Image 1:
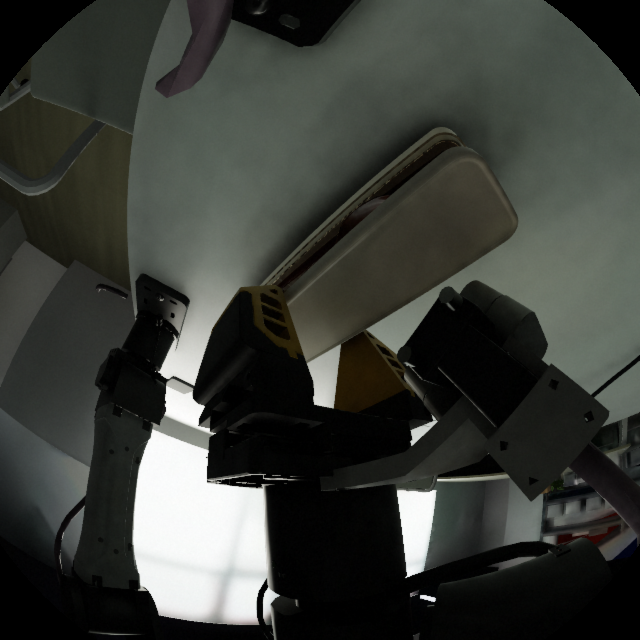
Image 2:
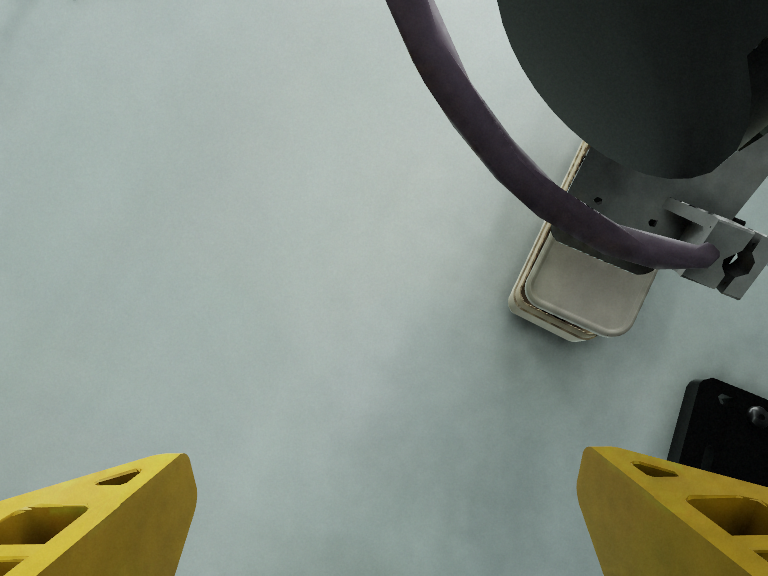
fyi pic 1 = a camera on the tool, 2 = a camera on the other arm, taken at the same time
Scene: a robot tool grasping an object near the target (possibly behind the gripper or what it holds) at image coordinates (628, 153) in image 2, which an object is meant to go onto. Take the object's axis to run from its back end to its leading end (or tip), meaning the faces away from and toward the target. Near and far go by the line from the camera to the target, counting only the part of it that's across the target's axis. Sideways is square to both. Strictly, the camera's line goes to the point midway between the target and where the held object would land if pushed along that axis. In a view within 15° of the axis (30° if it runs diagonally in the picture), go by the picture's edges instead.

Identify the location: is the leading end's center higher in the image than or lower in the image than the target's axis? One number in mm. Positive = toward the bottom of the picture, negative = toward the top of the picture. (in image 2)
1.7
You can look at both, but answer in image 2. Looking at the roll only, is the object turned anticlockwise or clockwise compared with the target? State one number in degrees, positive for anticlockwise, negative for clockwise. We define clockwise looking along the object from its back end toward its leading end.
-1
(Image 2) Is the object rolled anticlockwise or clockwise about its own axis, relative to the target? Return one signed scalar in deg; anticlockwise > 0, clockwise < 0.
-1
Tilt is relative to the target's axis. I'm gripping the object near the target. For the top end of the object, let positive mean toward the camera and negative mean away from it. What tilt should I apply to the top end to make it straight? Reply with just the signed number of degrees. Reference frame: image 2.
-10
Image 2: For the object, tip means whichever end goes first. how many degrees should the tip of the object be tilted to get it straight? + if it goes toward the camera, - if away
+10°
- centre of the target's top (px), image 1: (326, 280)
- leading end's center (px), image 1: (317, 314)
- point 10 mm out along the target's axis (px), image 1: (323, 292)
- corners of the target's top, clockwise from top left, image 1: (231, 323), (449, 129), (506, 210), (275, 346)
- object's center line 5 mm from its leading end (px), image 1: (318, 321)
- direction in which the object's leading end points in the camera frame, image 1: [-0.02, -0.83, 0.56]
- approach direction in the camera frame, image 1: [0.19, -0.81, 0.55]
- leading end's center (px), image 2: (659, 127)
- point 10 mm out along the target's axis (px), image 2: (638, 144)
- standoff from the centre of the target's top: 29.7 mm
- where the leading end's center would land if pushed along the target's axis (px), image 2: (629, 156)
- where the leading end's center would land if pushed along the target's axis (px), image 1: (326, 278)
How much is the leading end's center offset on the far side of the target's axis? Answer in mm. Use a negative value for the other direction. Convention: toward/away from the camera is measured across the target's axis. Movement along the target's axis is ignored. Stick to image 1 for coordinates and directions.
-2.2
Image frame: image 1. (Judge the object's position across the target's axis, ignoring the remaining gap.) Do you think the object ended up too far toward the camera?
Yes
